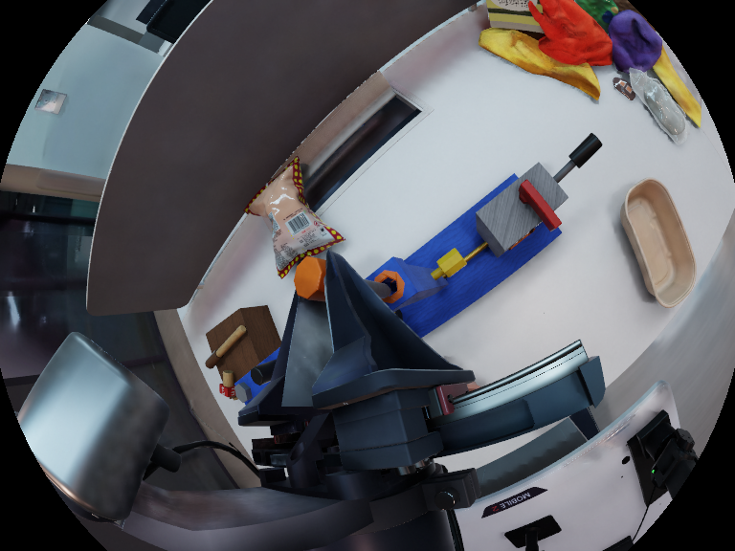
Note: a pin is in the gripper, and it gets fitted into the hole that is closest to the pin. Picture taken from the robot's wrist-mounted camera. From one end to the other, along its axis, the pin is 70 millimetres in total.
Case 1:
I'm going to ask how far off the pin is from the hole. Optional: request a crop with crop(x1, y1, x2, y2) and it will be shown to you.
crop(330, 250, 430, 350)
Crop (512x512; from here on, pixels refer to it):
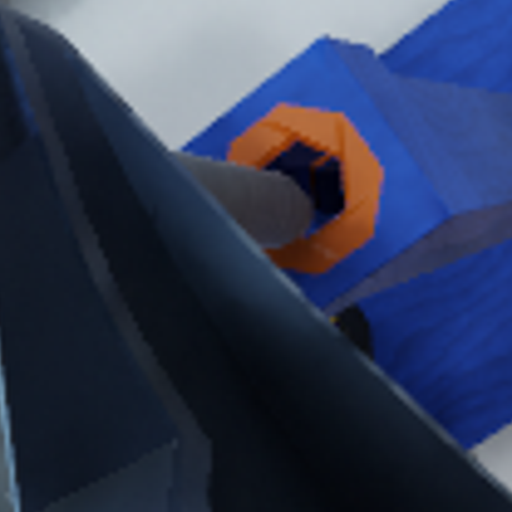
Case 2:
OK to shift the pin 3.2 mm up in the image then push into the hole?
Not yet. Swing the pin's rear end 10° down in the image and 12° closer to the camera, pivoting on its leading end. Then make that move, and push it straight in.
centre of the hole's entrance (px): (300, 189)
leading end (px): (292, 214)
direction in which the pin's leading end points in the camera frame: [0.61, 0.15, 0.78]
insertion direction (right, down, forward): [0.41, 0.00, 0.91]
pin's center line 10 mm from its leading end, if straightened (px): (265, 218)
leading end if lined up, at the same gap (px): (290, 190)
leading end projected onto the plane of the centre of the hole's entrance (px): (302, 212)
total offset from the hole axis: 3.2 mm
